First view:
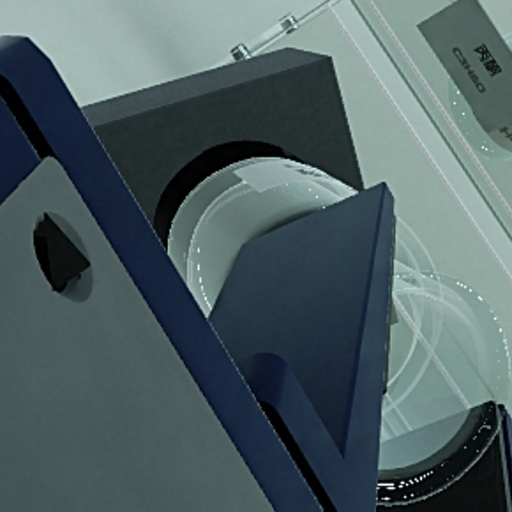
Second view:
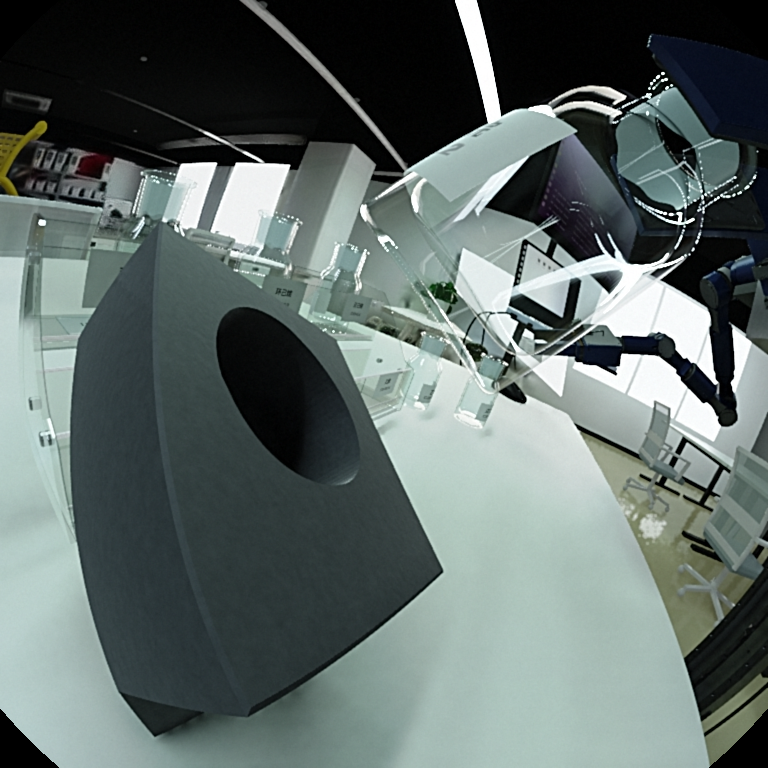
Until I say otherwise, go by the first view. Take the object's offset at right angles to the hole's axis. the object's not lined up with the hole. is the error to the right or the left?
to the left

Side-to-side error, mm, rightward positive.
-3.5 mm

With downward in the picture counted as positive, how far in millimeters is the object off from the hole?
-3.7 mm

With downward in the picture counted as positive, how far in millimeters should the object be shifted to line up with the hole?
+3.7 mm
